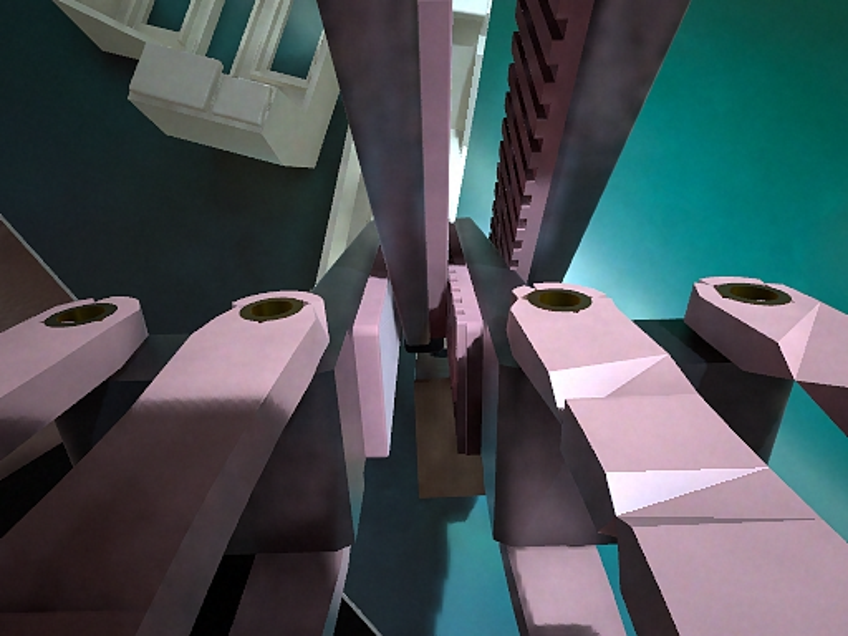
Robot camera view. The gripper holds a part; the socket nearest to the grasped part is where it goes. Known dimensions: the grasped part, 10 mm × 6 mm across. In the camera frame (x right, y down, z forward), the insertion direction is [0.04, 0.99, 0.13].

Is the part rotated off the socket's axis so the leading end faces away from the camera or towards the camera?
away

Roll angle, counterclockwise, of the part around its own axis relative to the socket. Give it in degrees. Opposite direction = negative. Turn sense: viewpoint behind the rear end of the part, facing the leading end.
7
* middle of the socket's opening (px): [461, 352]
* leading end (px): [424, 351]
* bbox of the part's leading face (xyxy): [403, 346, 444, 355]
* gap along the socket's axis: 0.6 mm
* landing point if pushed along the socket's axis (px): [424, 353]
